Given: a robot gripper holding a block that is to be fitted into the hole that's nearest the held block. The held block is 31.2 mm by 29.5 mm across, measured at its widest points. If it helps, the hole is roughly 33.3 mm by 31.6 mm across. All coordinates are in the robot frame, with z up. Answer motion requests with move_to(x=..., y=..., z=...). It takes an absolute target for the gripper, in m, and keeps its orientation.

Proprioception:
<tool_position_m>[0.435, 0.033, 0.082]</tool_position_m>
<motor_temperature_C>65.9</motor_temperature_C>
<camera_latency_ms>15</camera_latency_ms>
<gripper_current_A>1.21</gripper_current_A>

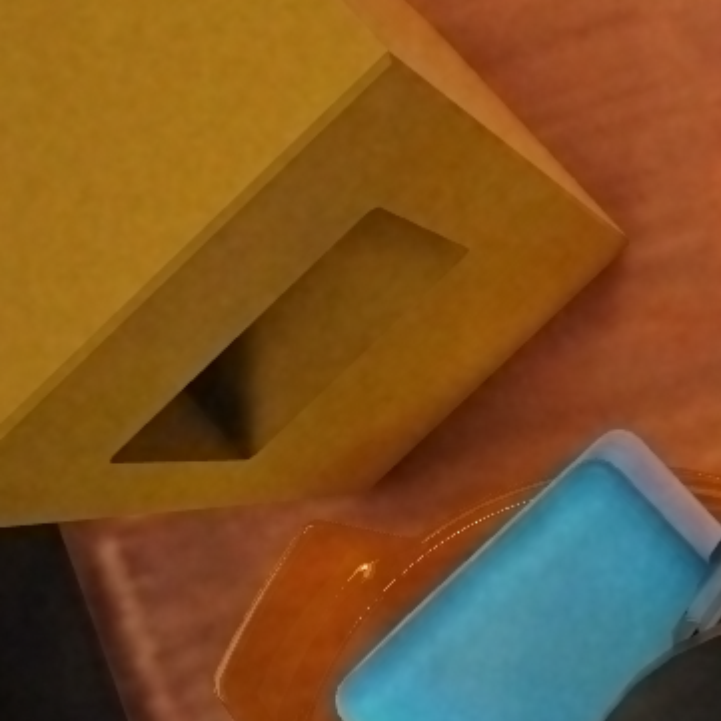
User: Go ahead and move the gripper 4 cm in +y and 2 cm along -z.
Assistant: move_to(x=0.435, y=0.073, z=0.062)
